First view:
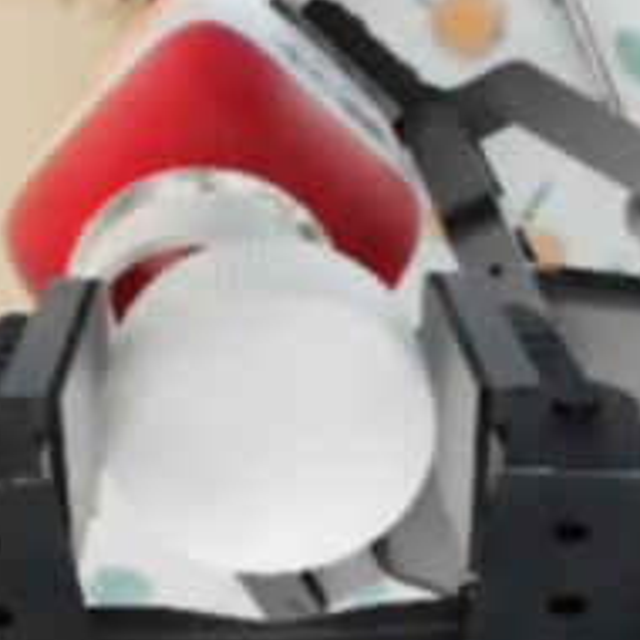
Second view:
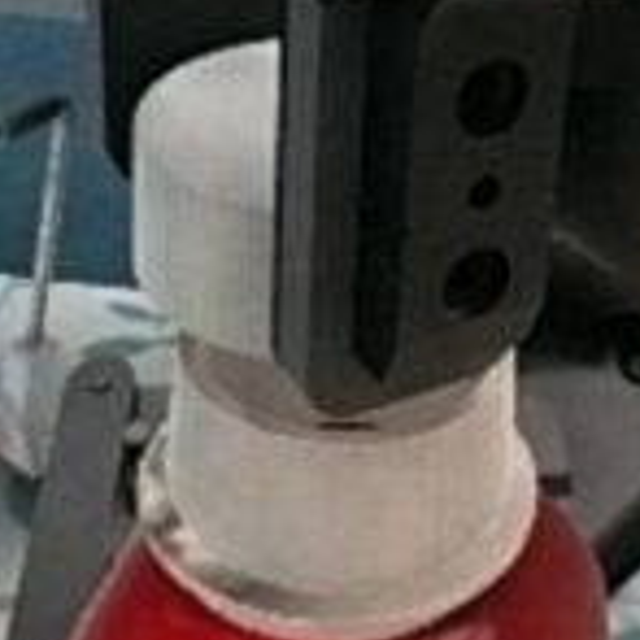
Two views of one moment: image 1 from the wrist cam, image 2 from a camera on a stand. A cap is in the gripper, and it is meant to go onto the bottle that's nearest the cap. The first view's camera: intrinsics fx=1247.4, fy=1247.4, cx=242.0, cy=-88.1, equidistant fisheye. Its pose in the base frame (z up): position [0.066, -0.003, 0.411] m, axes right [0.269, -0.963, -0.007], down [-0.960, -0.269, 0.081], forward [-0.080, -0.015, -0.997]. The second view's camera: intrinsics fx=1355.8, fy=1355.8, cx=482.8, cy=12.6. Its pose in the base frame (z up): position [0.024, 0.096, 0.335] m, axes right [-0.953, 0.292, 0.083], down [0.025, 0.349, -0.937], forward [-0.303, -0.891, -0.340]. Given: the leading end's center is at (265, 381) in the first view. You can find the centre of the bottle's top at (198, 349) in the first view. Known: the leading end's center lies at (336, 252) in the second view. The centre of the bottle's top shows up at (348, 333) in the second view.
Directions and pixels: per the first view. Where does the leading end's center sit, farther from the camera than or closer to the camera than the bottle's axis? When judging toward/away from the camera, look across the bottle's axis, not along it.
farther

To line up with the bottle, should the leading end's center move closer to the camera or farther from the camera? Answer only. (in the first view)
closer

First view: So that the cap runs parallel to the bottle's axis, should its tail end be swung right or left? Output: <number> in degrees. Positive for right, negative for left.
0.0

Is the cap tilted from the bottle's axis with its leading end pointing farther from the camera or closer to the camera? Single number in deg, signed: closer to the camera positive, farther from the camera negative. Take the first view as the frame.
-0.3
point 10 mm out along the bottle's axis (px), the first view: (194, 382)
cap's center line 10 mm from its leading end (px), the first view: (266, 416)
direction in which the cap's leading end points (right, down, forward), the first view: [0.01, -0.07, 1.00]
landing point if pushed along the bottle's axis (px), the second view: (334, 283)
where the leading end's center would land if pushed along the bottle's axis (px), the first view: (265, 369)
